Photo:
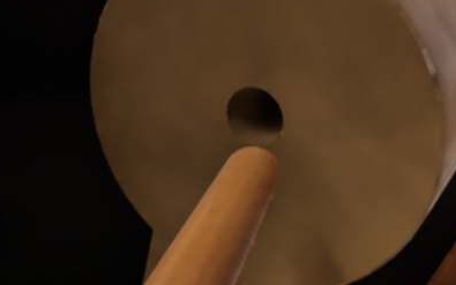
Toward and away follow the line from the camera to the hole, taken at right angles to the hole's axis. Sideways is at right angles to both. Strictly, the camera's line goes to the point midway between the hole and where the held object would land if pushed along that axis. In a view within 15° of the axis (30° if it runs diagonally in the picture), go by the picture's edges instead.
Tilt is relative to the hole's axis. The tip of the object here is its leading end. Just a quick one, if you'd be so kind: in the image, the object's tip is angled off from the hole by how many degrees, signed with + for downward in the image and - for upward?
-9.5°

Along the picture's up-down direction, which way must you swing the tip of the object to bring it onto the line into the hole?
Downward

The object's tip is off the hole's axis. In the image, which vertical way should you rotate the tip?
Down

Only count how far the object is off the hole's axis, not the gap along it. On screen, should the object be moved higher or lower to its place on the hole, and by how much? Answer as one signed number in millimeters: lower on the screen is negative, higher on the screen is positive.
+4 mm

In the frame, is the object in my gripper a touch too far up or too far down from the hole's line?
down

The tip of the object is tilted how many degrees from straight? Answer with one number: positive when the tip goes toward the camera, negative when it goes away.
-12.3°

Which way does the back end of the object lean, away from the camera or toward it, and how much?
Toward the camera, 12.3 degrees.

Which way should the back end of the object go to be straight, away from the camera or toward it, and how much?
Away from the camera, 12.3 degrees.

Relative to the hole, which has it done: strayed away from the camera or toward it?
toward

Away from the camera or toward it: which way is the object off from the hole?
toward

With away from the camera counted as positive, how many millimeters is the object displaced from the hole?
-4 mm
